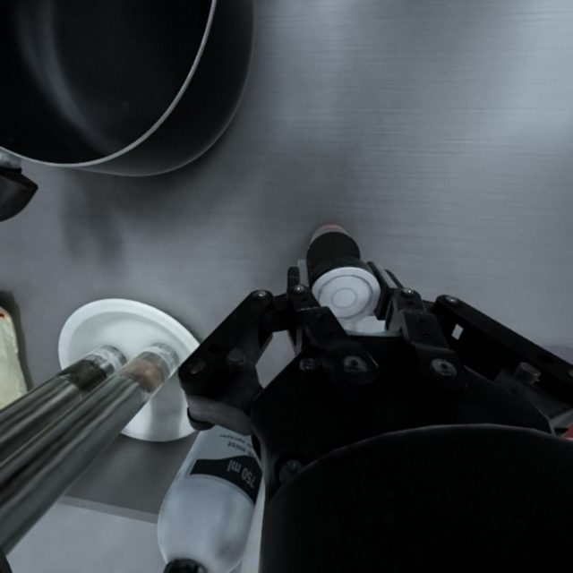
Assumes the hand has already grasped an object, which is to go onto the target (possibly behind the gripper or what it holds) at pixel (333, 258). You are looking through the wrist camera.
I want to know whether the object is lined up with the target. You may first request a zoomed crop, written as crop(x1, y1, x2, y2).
crop(260, 200, 400, 340)
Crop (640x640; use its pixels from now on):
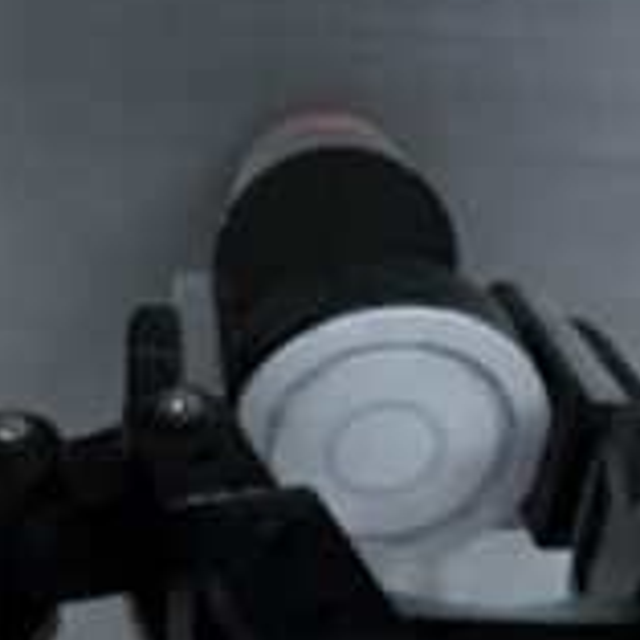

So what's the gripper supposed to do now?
Tilt the object's tail end 7 degrees to the left and 17 degrees toward the top of the picture, pivoting on its leading end. Move the object 3.3 mm to the left and 8.5 mm toward the top of the picture. Then slide it straight on.

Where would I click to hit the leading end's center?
[367, 392]

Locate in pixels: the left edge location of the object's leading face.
[216, 396]

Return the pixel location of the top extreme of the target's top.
[341, 144]

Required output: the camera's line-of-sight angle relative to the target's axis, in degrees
11 degrees

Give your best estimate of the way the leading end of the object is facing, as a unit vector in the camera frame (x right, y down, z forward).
[0.01, -0.57, 0.82]

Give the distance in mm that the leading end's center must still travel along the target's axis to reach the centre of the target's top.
Can't tell exactly from nearly end-on: probably 30 to 50 mm. A look from the side would help.

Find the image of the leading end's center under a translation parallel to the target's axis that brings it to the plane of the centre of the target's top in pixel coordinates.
[351, 319]

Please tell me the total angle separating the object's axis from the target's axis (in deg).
18 degrees
